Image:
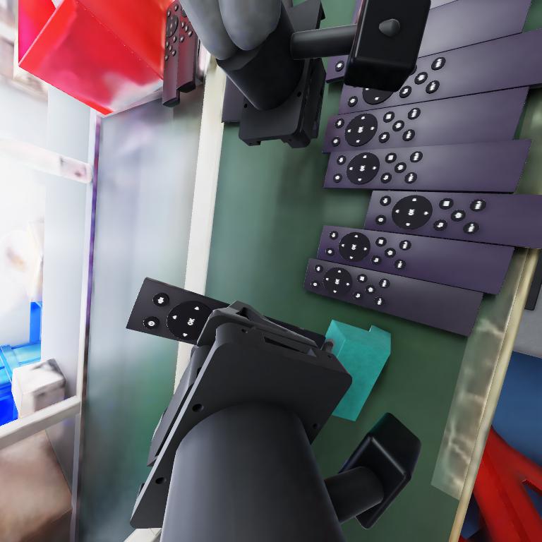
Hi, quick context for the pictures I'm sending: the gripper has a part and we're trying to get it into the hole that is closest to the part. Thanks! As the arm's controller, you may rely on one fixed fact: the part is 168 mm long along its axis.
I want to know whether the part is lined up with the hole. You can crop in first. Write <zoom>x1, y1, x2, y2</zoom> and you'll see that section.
<zoom>110, 180, 360, 430</zoom>
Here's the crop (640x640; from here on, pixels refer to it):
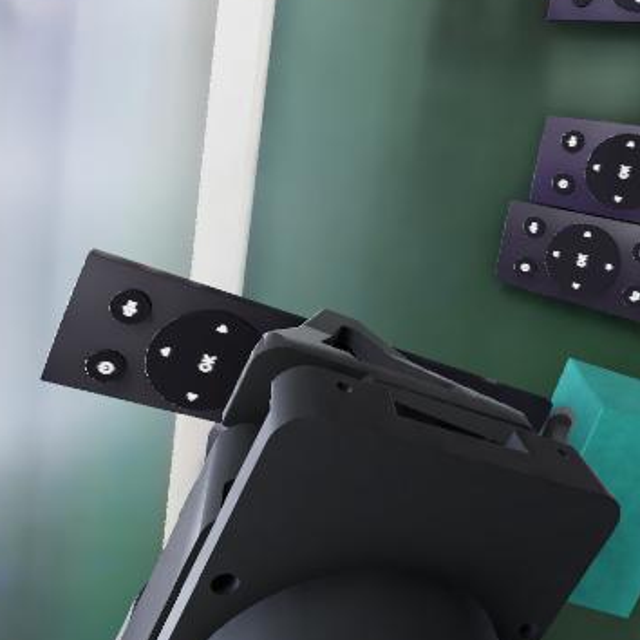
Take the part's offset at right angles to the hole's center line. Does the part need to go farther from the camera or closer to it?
Closer to the camera, by 4.4 mm.
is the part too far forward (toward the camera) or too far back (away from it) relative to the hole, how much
too far back, 4.4 mm
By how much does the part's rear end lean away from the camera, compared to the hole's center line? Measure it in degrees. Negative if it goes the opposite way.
-17
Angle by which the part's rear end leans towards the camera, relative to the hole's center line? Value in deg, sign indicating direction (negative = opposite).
17
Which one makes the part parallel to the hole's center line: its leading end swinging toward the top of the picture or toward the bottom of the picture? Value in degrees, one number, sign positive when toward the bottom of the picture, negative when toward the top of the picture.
1
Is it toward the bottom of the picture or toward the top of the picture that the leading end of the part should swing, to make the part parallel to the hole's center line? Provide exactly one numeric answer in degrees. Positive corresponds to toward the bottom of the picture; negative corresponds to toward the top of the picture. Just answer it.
1
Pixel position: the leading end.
(520, 438)
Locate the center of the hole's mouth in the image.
(543, 460)
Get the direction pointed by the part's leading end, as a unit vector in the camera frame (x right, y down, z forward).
[0.86, 0.37, 0.35]
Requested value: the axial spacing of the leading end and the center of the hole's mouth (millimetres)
9.3 mm
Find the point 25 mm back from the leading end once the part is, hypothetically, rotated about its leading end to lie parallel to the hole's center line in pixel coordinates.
(462, 420)
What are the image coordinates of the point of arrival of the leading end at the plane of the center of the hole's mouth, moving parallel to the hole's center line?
(541, 444)
